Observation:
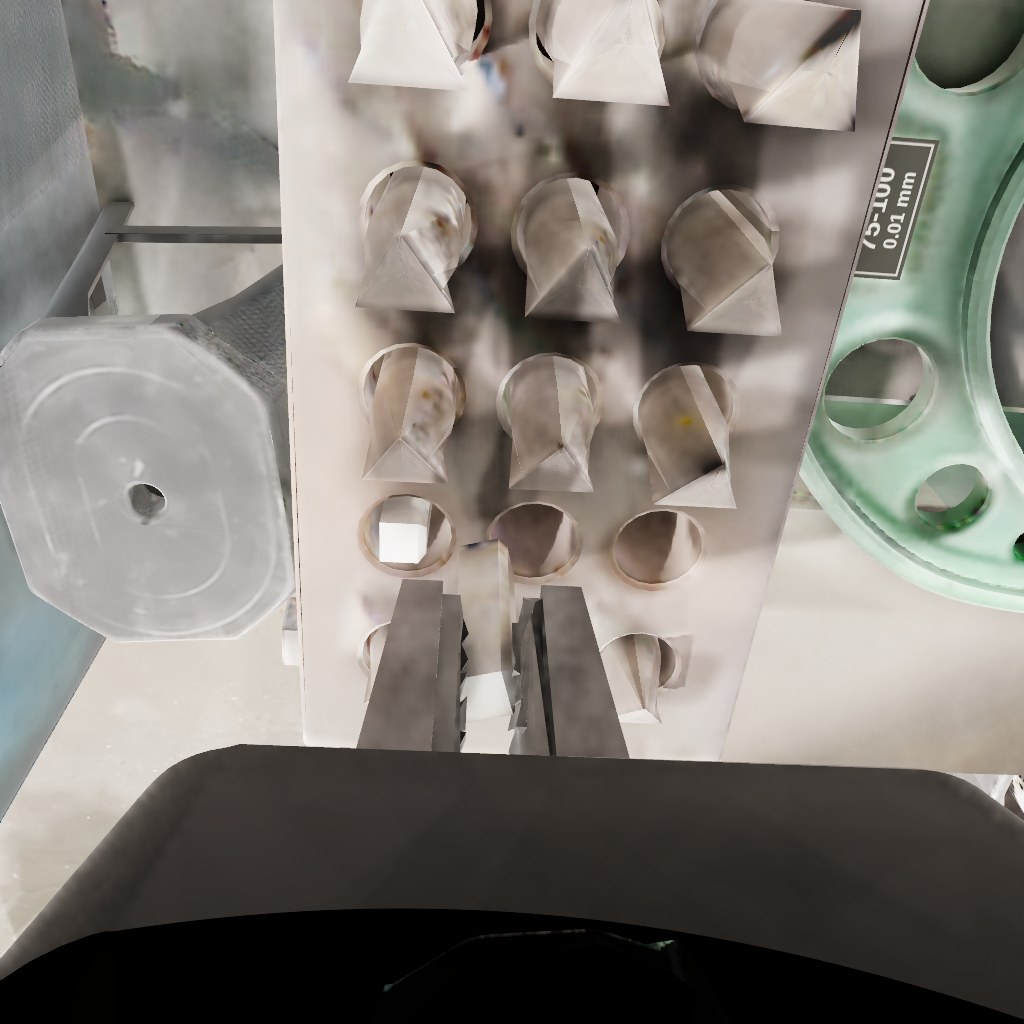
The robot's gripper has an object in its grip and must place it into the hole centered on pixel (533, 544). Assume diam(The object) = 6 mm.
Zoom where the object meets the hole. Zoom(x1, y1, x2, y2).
zoom(300, 440, 640, 780)
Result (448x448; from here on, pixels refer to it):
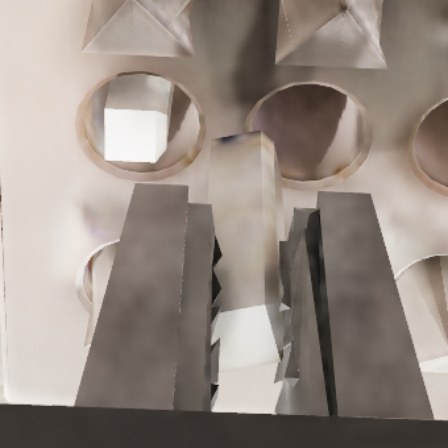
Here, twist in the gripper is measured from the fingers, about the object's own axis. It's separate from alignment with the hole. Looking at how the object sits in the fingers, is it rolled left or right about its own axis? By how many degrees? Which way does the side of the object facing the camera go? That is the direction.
15.9° left
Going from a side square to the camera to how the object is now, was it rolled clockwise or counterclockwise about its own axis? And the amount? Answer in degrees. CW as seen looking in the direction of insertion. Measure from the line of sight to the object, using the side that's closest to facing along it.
12.5° counterclockwise
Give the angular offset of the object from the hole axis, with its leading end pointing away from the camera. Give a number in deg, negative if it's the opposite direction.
1.3
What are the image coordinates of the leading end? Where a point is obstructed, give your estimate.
(247, 159)
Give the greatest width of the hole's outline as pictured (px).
119
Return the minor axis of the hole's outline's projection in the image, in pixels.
99
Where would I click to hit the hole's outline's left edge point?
(248, 139)
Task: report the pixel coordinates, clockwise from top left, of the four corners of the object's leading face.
(210, 139), (270, 127), (283, 178), (224, 189)
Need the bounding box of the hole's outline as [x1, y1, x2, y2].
[249, 86, 366, 186]
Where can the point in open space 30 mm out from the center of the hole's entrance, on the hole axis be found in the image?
(321, 338)
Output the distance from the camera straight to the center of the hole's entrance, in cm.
12.3 cm
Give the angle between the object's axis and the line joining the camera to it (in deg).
32.1
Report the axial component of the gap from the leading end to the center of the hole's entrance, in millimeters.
3.9
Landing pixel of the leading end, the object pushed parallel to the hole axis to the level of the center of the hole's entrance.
(247, 137)
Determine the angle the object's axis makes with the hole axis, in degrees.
1.4
